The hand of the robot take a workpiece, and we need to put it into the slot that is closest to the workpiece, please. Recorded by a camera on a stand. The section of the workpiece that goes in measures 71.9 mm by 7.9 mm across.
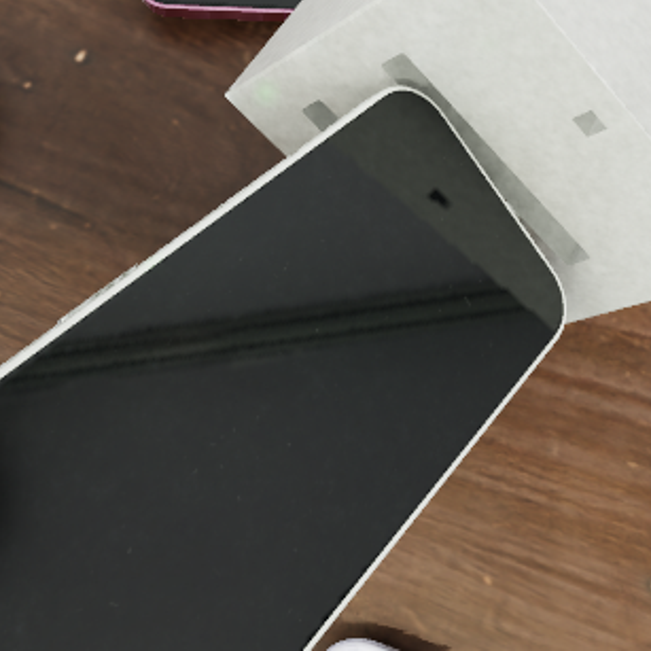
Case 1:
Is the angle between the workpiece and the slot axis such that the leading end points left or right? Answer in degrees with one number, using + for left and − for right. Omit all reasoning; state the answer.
-14
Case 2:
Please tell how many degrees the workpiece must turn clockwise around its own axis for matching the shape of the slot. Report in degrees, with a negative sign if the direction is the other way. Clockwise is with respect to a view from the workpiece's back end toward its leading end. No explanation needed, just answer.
4
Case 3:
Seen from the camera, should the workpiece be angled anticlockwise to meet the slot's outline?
No
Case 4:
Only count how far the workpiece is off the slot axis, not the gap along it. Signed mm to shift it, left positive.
4 mm
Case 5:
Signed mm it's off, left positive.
-4 mm
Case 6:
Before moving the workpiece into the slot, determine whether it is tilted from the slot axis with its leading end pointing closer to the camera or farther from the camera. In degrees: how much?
6° farther
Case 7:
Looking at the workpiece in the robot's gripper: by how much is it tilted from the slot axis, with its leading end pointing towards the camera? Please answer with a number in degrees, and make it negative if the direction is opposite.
-6
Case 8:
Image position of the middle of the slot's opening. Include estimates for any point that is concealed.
(490, 165)
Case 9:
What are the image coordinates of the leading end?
(490, 196)
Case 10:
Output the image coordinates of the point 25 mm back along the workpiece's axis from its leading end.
(433, 251)
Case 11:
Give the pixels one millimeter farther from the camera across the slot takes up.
2.7
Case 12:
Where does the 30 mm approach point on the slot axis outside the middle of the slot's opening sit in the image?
(444, 253)
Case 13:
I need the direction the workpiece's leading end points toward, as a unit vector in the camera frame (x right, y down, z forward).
[0.50, -0.50, 0.71]
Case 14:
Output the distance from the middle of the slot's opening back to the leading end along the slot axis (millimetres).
7
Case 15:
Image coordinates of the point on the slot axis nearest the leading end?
(480, 185)
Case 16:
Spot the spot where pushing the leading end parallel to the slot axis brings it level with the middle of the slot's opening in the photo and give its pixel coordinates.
(500, 176)
